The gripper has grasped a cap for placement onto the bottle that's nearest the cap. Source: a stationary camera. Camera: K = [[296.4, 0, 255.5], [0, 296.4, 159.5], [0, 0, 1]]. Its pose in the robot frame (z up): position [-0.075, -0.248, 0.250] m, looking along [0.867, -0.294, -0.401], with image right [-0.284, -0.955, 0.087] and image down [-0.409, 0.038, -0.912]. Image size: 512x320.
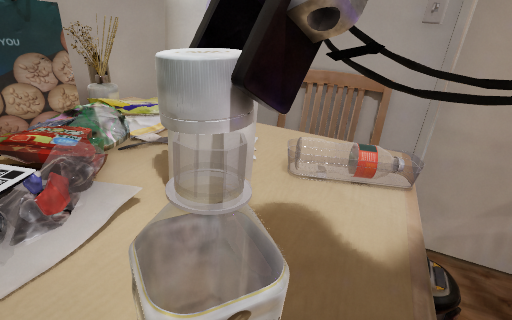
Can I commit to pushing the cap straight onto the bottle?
No. Tilt the cap's top 5 degrees right, pivoting on its bottom. Shift the cap 1 mm right and 1 mm towards the camera. Then guide it straight on.
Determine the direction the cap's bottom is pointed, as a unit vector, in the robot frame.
[0.01, -0.09, -1.00]
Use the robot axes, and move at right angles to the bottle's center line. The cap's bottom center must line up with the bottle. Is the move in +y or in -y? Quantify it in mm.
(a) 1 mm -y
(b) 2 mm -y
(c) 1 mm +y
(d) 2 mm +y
a
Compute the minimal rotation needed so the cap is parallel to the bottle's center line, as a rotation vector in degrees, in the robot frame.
[5, 1, 0]
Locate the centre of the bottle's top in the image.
(210, 137)
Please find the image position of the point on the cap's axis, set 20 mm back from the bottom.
(204, 57)
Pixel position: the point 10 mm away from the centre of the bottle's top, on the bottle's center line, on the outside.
(211, 109)
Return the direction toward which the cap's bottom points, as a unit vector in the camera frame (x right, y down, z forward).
[-0.01, 0.90, 0.43]
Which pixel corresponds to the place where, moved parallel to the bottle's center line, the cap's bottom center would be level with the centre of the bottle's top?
(207, 135)
